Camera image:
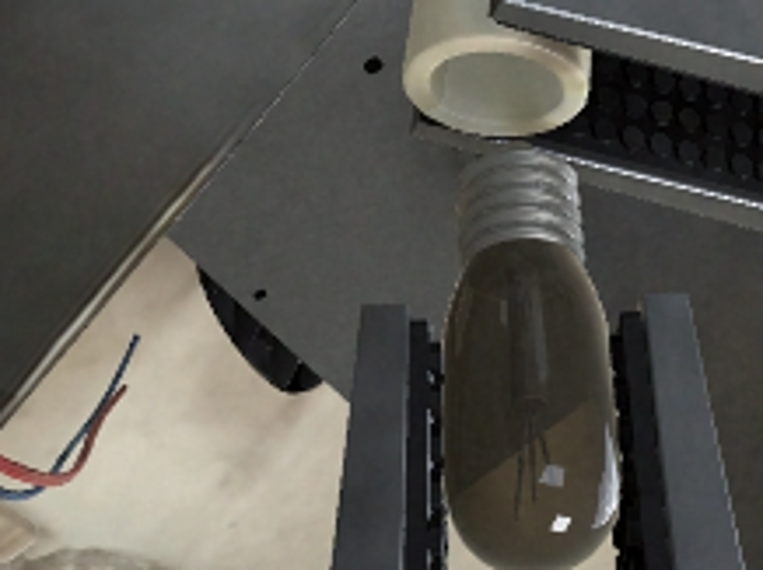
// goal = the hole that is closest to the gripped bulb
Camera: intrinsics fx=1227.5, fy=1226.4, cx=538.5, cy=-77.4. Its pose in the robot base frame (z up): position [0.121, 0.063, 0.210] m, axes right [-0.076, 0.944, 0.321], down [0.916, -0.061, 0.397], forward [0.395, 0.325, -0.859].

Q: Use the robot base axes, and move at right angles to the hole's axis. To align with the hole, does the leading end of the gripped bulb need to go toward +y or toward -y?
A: -y

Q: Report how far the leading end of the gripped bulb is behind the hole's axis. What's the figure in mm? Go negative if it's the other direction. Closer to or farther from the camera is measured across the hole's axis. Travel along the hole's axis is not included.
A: +4.8

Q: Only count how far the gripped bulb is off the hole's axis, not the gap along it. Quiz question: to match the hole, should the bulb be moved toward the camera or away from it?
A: Toward it

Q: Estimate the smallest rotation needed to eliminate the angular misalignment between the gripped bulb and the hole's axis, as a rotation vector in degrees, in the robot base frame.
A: [6, 8, 0]

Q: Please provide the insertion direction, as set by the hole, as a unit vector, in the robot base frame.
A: [-0.45, 0.31, -0.84]

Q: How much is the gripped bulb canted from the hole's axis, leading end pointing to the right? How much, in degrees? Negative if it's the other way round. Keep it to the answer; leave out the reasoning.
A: -6

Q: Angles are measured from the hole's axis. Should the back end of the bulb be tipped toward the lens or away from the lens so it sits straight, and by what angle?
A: Away from the lens, 8°

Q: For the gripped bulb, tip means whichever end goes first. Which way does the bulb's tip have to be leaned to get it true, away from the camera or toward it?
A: Toward

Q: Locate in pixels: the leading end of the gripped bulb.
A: (515, 149)

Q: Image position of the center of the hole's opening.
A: (494, 91)

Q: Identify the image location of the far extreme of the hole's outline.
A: (492, 125)

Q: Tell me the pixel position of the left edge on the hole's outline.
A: (428, 85)

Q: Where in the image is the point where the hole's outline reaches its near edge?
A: (497, 54)

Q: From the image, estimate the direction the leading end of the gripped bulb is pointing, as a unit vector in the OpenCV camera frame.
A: [-0.06, -0.68, 0.73]

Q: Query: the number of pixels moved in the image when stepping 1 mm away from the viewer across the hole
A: 4.6

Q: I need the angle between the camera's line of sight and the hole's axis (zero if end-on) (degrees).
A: 58°

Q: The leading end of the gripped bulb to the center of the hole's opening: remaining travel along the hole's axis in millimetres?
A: 4.6 mm

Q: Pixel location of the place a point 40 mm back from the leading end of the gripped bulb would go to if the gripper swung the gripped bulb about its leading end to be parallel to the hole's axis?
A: (485, 522)

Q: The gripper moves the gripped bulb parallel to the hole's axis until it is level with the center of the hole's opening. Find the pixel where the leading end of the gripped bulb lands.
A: (518, 115)

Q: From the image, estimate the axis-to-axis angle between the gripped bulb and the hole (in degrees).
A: 10°
